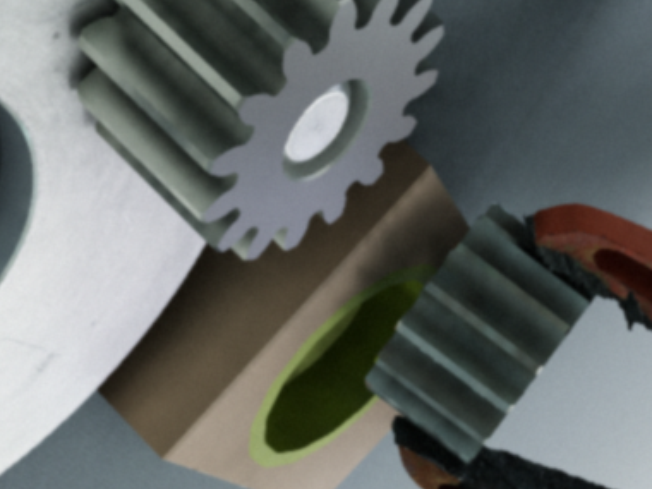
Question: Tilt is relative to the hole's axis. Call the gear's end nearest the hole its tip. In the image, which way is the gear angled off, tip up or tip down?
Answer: Tip down
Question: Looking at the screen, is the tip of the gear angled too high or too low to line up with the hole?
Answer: Too low
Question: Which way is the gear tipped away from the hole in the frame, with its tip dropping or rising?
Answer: dropping
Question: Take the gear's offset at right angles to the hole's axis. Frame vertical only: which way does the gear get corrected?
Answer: Toward the bottom
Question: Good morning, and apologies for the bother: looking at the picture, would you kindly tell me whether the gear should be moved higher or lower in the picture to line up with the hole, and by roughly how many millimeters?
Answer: Lower, by 21 mm
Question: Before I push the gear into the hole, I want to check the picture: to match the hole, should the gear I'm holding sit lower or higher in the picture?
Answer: lower
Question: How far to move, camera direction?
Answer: 14 mm away from the camera.
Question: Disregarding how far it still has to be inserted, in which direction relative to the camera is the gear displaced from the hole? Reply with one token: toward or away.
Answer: toward
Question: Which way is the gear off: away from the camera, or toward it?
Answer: toward
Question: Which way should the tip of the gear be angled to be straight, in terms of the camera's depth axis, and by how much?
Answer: Away from the camera, 14.6°
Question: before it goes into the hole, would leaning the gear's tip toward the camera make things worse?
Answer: yes
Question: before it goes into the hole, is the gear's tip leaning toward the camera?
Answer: yes
